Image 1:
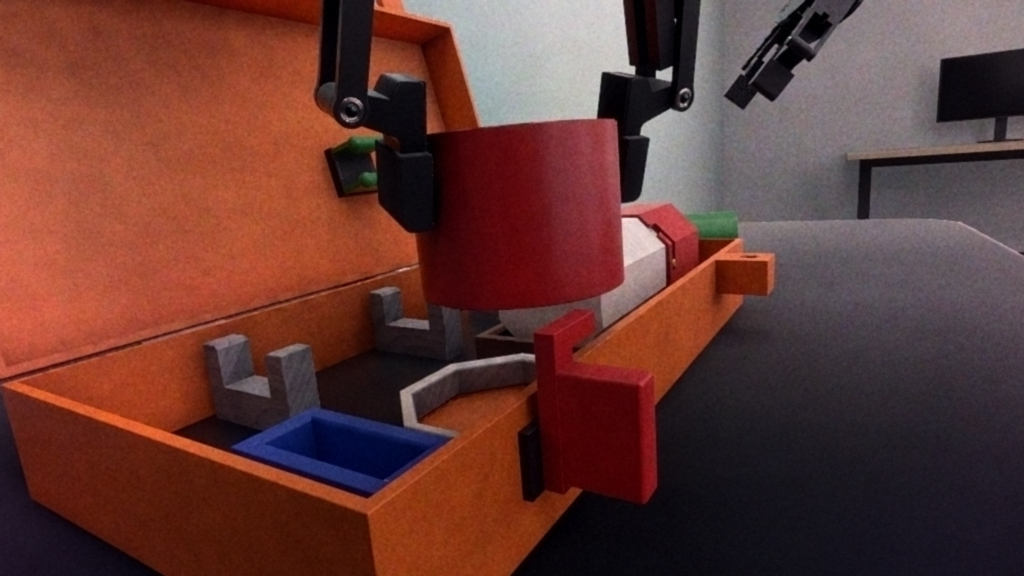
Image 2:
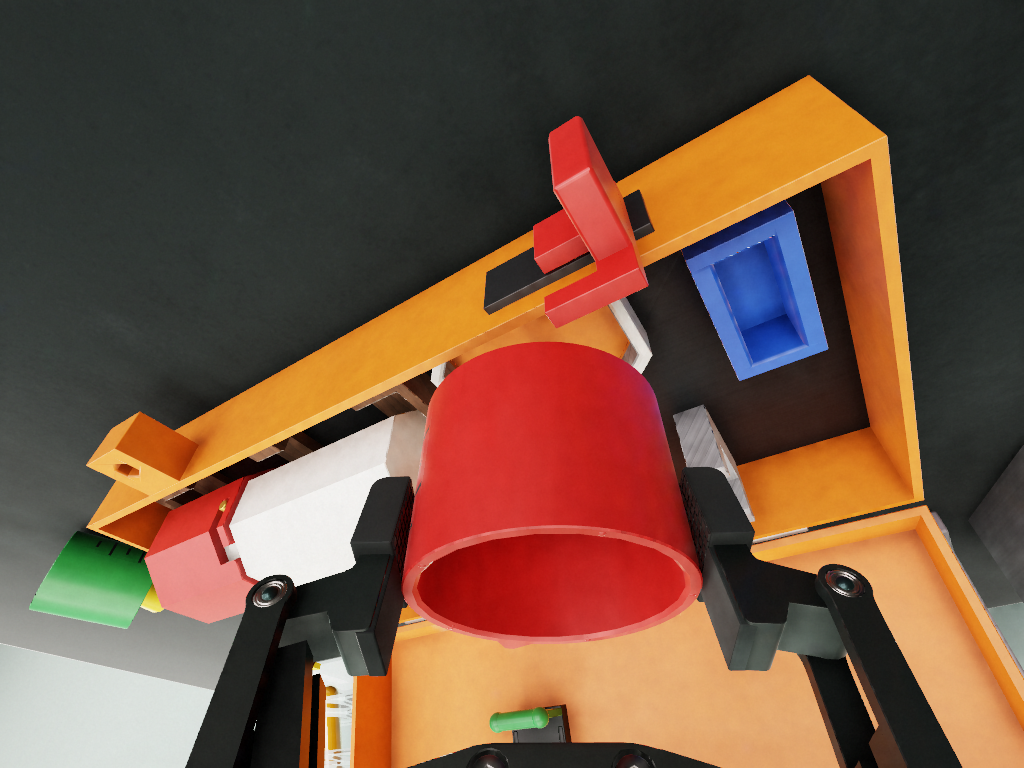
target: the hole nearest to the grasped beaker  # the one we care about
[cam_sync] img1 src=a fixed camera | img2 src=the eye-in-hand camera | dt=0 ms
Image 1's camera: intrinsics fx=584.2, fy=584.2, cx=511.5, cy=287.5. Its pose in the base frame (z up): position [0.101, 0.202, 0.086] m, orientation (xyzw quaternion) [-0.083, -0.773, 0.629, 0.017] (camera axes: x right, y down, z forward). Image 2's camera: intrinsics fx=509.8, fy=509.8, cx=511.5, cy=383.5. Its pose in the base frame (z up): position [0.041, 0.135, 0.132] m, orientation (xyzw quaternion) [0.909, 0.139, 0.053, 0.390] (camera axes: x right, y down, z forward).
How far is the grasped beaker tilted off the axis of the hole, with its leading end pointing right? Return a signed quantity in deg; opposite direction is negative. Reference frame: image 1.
1
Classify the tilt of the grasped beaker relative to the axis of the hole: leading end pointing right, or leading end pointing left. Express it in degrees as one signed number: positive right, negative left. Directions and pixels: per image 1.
1
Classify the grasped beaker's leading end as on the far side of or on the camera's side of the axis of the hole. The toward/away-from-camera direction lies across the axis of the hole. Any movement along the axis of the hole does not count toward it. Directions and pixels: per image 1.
camera's side
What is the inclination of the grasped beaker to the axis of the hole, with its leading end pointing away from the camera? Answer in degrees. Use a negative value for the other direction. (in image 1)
0
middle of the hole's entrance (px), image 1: (506, 389)
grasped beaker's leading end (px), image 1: (523, 285)
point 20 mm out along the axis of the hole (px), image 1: (501, 329)
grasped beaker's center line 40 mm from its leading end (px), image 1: (510, 138)
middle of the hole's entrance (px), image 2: (538, 368)
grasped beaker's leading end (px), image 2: (541, 425)
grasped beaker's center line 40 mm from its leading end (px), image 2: (549, 587)
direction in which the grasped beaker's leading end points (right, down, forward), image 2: [0.00, -0.73, 0.69]
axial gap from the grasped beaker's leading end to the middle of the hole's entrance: 36.5 mm
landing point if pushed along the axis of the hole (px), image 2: (538, 329)
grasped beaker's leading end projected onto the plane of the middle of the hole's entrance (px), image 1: (532, 406)
